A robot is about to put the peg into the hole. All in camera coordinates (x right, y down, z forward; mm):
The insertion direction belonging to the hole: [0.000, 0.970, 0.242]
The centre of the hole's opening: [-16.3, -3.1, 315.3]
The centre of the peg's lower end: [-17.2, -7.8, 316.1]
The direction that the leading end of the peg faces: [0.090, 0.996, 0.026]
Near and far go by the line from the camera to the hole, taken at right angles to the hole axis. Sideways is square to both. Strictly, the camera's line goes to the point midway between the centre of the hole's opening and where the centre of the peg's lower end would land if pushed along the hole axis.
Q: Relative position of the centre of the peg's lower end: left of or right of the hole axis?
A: Left
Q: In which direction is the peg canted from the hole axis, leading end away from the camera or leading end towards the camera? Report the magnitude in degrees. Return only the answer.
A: Towards, 13 degrees
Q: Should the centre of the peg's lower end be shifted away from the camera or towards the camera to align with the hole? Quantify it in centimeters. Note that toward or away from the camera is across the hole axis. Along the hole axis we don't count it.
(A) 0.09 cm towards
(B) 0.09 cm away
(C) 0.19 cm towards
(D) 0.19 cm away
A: C
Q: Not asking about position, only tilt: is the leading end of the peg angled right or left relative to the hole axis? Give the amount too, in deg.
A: Right, 4 degrees
